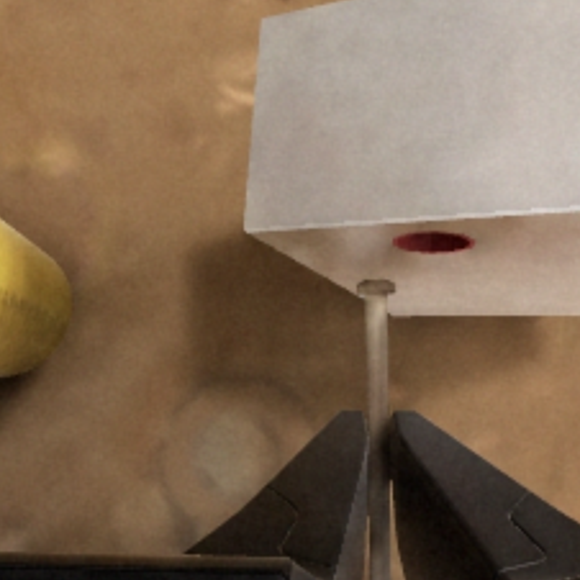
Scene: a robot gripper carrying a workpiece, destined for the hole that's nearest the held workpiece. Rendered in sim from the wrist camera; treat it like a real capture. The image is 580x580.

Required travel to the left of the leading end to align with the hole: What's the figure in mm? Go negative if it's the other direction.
-8.9
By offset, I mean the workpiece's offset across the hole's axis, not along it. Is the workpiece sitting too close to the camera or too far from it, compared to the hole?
Too far
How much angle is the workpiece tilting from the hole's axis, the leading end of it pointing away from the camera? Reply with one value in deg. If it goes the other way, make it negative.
-11
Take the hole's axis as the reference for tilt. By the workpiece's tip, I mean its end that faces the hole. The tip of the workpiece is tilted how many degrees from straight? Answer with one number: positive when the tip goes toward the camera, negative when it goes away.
+11°
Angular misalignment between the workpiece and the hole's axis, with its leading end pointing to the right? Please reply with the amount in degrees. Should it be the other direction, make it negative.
-3
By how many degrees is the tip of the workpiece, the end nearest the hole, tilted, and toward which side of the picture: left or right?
3° to the left
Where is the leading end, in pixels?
(376, 279)
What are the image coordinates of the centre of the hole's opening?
(433, 243)
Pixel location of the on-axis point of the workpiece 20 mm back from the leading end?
(377, 398)
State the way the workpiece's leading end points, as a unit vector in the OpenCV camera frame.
[-0.01, -1.00, 0.00]
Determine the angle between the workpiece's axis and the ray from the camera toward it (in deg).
89
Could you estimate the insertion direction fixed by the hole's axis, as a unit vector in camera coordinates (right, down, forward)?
[0.07, -0.98, 0.18]
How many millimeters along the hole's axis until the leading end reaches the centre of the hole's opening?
4.7 mm
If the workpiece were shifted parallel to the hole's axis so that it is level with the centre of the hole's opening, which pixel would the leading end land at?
(377, 252)
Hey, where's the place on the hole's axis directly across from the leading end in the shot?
(432, 272)
